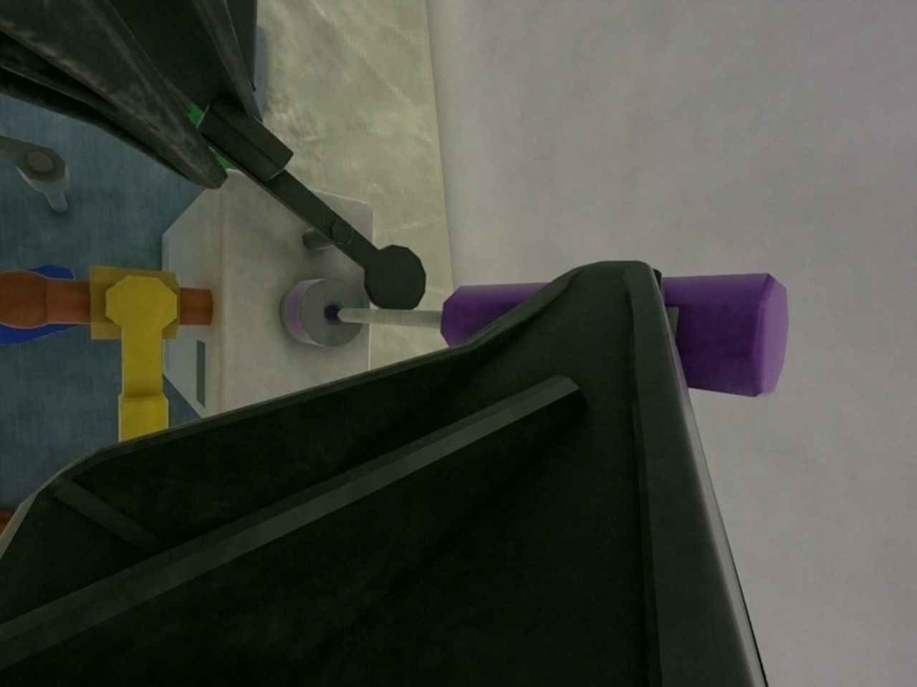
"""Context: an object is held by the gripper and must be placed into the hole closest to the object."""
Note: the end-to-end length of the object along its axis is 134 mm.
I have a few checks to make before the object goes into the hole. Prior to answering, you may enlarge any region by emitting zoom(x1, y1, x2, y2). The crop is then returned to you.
zoom(290, 250, 390, 350)
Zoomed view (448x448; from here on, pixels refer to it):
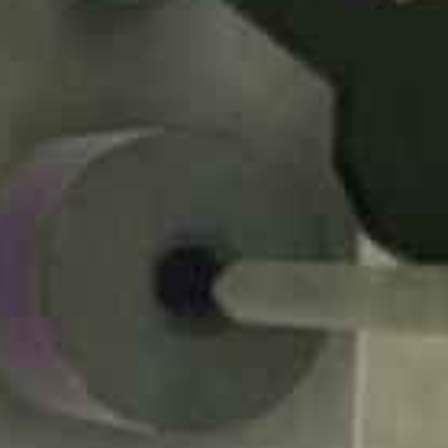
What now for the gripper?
Shift the object 2.2 mm farther from the camera. Then slide it straight in.
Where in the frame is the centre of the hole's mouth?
(197, 283)
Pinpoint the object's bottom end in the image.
(226, 290)
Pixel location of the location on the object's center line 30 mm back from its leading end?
(412, 300)
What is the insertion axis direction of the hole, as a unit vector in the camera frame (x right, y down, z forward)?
[-0.66, -0.08, 0.75]
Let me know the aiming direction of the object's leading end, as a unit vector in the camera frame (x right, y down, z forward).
[-0.67, -0.08, 0.74]
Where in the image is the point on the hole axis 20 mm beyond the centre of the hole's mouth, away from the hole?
(302, 288)
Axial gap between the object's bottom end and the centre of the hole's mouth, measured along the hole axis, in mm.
10.8 mm
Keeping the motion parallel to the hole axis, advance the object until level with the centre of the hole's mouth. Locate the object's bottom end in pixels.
(173, 287)
